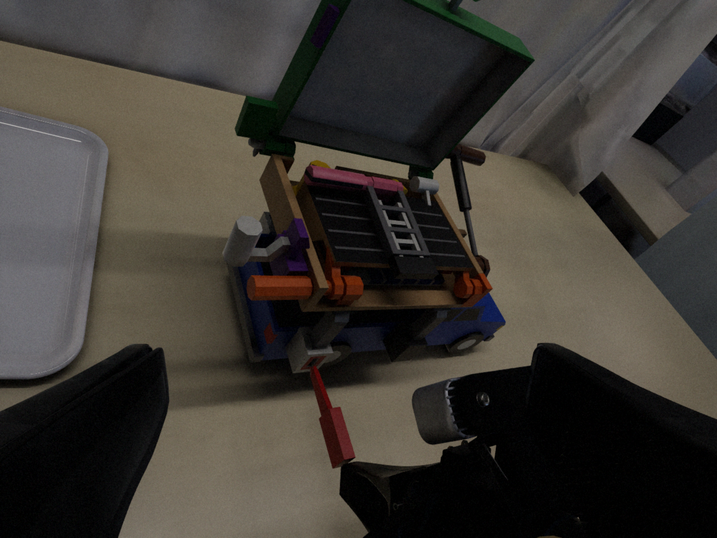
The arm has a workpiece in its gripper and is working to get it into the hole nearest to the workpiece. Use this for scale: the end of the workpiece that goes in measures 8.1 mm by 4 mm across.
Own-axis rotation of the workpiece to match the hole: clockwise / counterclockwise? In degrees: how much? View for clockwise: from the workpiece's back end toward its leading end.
Can't tell exactly from this view: somewhere between 9° clockwise and 34° counterclockwise. I'd look again from closer, or from another side.
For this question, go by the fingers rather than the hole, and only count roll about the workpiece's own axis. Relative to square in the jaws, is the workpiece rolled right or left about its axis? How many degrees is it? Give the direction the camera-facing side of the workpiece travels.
Can't tell exactly from this view: probably between 17° left and 25° right. A closer look or another angle would help.
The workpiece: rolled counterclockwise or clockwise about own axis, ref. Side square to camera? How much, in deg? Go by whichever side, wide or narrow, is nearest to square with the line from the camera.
Can't tell exactly from this view: somewhere between 57° clockwise and 15° clockwise. A closer look or another angle would help.
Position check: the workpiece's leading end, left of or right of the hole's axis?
Left
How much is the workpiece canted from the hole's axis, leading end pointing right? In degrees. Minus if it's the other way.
0
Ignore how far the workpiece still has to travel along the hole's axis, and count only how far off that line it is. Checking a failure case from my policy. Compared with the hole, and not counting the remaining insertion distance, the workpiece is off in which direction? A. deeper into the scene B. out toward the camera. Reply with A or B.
B
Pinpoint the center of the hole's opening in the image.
[313, 362]
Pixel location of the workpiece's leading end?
[312, 367]
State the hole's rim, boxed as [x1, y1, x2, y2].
[306, 358, 319, 367]
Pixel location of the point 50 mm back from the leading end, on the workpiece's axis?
[331, 433]
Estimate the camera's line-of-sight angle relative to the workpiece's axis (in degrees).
69°
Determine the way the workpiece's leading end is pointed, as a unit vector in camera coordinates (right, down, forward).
[-0.31, -0.80, 0.51]
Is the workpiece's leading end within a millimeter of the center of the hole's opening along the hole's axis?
No
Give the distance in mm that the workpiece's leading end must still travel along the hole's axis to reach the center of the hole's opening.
7 mm
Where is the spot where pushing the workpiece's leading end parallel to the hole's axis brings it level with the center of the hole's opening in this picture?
[310, 359]
